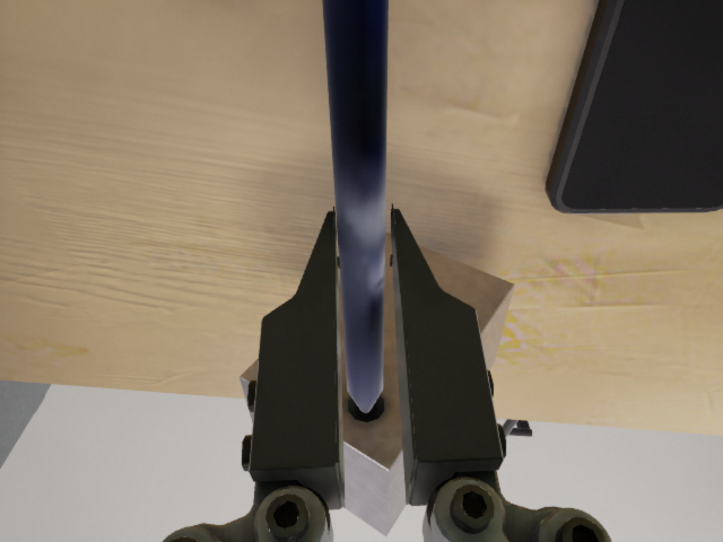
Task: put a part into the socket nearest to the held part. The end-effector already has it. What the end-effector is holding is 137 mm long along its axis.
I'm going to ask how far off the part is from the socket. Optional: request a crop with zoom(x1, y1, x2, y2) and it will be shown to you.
zoom(270, 320, 460, 510)
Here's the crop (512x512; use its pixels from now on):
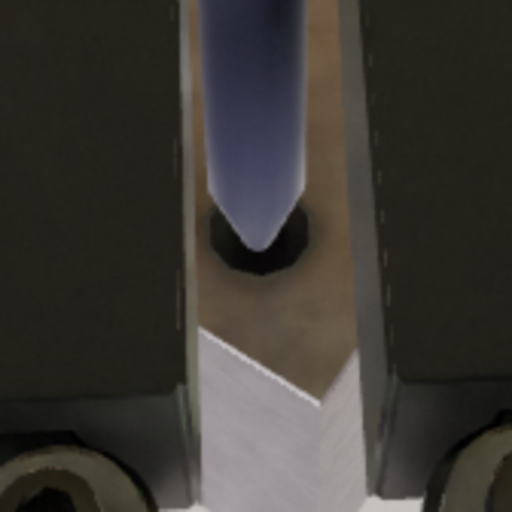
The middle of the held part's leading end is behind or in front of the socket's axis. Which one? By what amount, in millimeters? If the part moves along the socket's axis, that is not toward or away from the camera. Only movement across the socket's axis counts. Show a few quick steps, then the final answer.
Leading end at (257, 239), socket at (259, 230)
Gap along the axis ≈ 6.7 mm
Pushed straight in, it lands at (258, 269)
Its miss has a component of 39.3 px toward the viewer
Scale that way ≈ 7.17 px/mm
Offset = 39.3 / 7.17 = 5.5 mm
Final answer: In front, 5.5 mm
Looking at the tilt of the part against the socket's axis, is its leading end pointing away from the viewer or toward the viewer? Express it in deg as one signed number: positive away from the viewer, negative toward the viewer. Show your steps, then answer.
Leading end at (257, 239)
30 mm back along its center line: (253, 76)
If it were straight, that would be at (254, 78)
The difference has a component of 1.4 px away from the viewer
At about 7.63 px/mm, that's 1.4 / 7.63 = 0.2 mm
Its back end leans asin(0.2 / 30) = 0° that way
Final answer: 0
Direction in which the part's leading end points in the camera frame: [0.02, 0.73, 0.68]
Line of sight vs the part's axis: 33°
